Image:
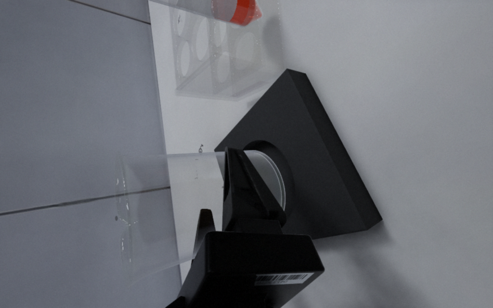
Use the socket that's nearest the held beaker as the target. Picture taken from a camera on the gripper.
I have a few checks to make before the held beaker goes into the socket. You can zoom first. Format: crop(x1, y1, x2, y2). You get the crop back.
crop(110, 38, 380, 308)
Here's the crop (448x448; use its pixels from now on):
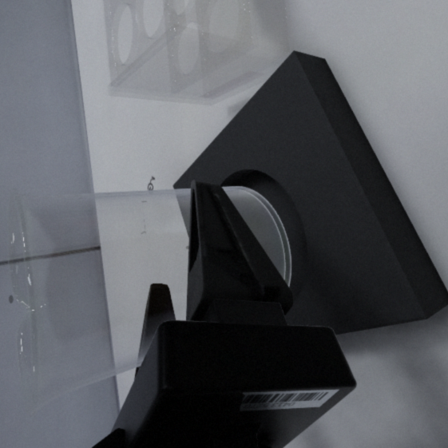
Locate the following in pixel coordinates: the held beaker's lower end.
(245, 251)
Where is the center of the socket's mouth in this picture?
(249, 241)
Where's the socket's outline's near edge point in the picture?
(303, 228)
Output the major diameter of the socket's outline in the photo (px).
148 px
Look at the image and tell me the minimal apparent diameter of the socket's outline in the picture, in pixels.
95 px
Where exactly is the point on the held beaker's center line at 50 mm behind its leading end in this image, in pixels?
(161, 268)
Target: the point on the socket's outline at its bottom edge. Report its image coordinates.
(267, 315)
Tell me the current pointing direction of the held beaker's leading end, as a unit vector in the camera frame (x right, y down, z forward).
[0.80, -0.05, 0.59]
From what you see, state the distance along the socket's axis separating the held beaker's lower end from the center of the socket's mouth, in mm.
1.3 mm
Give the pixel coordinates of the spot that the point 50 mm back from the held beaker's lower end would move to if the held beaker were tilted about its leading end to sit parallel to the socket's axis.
(163, 271)
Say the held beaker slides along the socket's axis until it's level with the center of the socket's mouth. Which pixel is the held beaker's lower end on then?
(247, 251)
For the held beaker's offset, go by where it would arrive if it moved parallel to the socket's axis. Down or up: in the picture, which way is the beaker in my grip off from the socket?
down
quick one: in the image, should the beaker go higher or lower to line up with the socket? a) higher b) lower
a
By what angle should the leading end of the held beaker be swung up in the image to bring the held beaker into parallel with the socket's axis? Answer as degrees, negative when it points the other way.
2
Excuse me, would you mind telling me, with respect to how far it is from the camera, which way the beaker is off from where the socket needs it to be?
Too far from the camera
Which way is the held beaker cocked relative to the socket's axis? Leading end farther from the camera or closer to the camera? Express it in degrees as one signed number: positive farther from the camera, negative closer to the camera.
-1
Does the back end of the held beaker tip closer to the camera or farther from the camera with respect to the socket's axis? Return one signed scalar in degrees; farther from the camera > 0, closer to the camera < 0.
1
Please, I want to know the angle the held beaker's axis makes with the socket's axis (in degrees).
2°
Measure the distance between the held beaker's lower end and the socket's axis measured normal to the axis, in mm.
6.3 mm
